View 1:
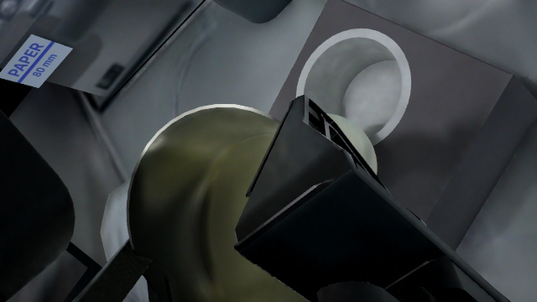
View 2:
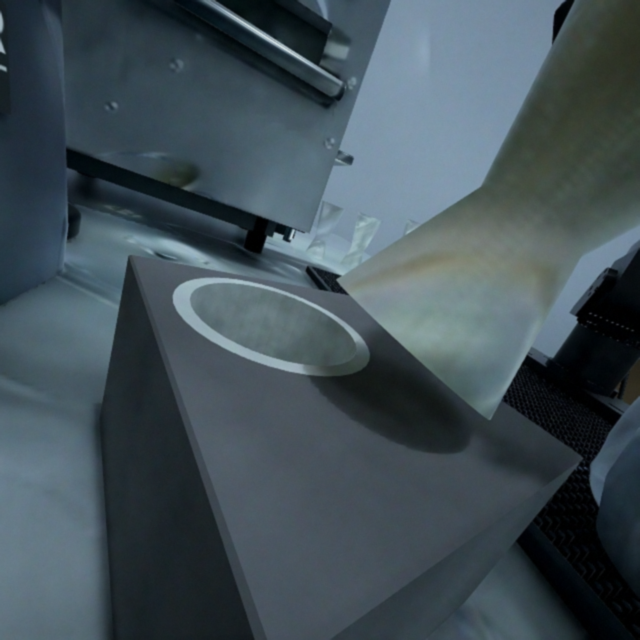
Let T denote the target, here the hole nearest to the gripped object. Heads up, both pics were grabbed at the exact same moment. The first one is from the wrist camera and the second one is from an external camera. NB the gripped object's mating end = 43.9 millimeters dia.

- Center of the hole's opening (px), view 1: (350, 90)
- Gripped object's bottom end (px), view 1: (324, 165)
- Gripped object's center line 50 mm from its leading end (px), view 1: (287, 188)
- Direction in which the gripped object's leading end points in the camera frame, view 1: [0.34, -0.13, 0.93]
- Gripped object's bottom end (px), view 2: (408, 343)
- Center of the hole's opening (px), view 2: (278, 318)
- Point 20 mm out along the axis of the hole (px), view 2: (302, 251)
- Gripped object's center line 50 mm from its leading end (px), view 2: (582, 165)
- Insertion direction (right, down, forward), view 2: [-0.36, 0.88, 0.32]
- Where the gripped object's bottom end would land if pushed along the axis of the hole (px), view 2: (386, 386)
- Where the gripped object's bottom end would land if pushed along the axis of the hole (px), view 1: (337, 169)

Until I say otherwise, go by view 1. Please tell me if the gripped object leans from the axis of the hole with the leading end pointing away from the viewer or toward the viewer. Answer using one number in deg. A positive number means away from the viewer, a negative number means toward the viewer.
+19

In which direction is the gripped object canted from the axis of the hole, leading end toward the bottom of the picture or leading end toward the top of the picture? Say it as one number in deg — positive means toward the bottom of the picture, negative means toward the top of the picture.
-10

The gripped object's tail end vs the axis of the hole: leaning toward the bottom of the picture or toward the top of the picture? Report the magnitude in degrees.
Down, 10°

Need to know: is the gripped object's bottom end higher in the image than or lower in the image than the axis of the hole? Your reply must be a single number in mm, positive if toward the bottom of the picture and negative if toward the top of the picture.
+34

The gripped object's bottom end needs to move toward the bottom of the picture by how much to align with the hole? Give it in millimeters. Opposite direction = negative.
-34

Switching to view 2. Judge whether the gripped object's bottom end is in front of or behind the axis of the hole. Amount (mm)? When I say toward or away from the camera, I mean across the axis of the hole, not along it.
In front, 13 mm

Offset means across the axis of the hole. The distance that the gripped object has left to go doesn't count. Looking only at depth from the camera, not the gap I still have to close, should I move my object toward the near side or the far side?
Toward the far side.
